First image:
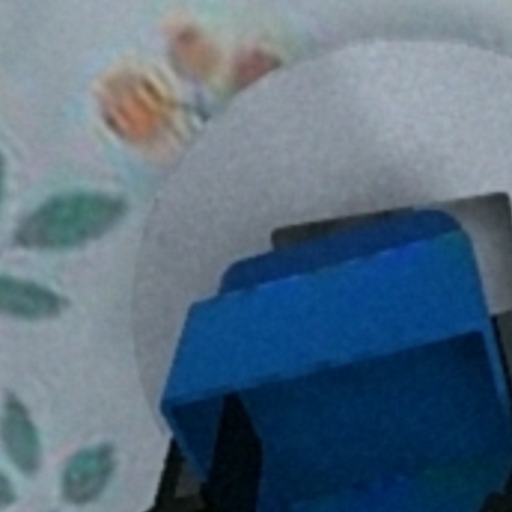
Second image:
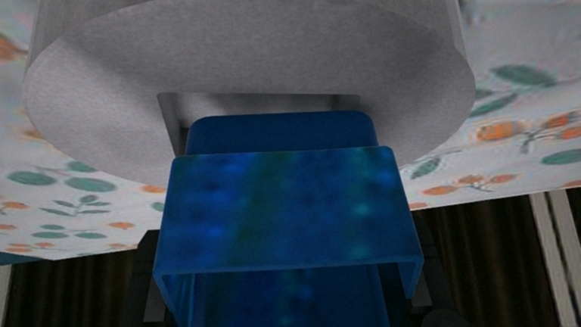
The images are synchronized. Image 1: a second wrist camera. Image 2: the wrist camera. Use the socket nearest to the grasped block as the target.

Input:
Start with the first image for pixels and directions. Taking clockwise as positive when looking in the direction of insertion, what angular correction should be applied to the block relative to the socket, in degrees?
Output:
6°
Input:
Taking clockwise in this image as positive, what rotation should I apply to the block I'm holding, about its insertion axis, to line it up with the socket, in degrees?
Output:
+6°
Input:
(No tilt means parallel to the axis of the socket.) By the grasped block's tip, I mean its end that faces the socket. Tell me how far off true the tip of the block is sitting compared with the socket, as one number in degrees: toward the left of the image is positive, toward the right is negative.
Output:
6°
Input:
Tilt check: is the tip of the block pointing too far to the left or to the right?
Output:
left
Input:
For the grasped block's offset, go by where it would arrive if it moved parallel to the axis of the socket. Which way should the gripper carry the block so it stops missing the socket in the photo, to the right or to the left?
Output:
It should carry it to the right.
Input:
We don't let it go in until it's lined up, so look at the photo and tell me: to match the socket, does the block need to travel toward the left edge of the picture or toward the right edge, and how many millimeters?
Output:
Toward the right edge, 8.7 mm
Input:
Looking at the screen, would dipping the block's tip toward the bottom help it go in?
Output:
Yes
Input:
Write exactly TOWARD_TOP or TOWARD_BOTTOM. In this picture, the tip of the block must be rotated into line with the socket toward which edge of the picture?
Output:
TOWARD_BOTTOM
